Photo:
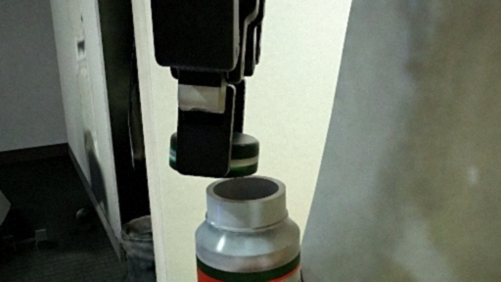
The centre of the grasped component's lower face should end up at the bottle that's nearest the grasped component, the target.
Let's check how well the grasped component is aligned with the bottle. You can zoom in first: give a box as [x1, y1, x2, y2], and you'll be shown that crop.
[120, 42, 360, 282]
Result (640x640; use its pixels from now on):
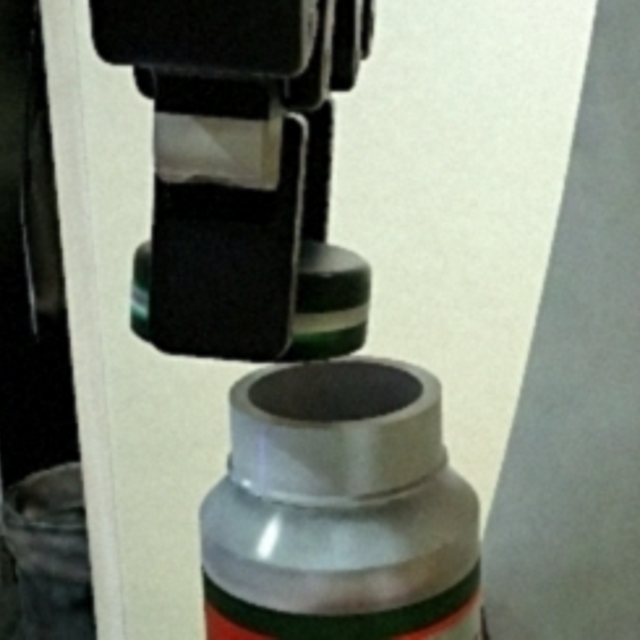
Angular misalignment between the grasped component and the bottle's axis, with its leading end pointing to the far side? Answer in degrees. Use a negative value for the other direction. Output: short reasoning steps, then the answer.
Leading end at (248, 332)
10 mm back along its center line: (252, 274)
If it were straight, that would be at (245, 275)
The difference has a component of 1.2 px to the far side
At about 1.59 px/mm, that's 1.2 / 1.59 = 0.8 mm
Its tail end leans asin(0.8 / 10) = 5° that way, so its leading end points to the near side
Answer: -5
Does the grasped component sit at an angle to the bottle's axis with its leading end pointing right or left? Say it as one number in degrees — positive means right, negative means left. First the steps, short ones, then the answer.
Leading end at (248, 332)
10 mm back along its center line: (252, 274)
If it were straight, that would be at (245, 275)
The difference has a component of 7.0 px right
At about 6.02 px/mm, that's 7.0 / 6.02 = 1.2 mm
Its tail end leans asin(1.2 / 10) = 7° that way, so its leading end points left
Answer: -7
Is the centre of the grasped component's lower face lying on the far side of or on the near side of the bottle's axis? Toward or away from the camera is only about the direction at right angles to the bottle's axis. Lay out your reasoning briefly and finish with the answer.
Leading end at (248, 332), bottle at (335, 389)
Gap along the axis ≈ 13.5 mm
Pushed straight on, it lands at (252, 408)
Its miss has a component of 14.9 px to the near side
Scale that way ≈ 2.03 px/mm
Offset = 14.9 / 2.03 = 7.3 mm
Answer: near side
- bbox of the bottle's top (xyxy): [227, 355, 442, 429]
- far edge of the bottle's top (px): (330, 355)
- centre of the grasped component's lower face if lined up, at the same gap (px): (332, 316)
